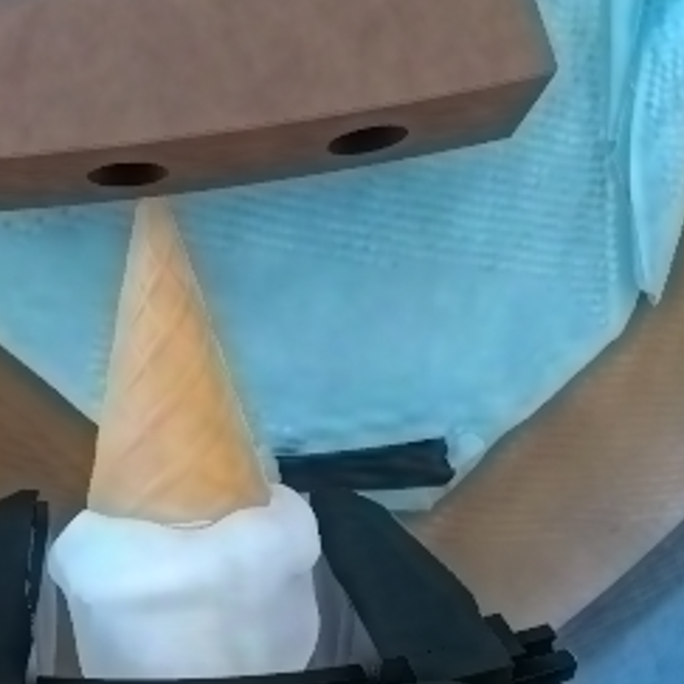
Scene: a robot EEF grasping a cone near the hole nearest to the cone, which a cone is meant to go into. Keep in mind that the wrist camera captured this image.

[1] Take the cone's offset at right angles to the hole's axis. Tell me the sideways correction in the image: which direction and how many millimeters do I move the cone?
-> Left, 4 mm
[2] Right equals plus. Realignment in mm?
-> -4 mm
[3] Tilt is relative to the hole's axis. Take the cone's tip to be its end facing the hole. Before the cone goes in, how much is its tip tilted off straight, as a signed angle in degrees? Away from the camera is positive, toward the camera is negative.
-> -2°
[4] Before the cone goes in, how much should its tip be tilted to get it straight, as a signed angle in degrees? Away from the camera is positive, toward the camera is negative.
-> +2°
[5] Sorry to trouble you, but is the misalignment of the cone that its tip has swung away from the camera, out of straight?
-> No
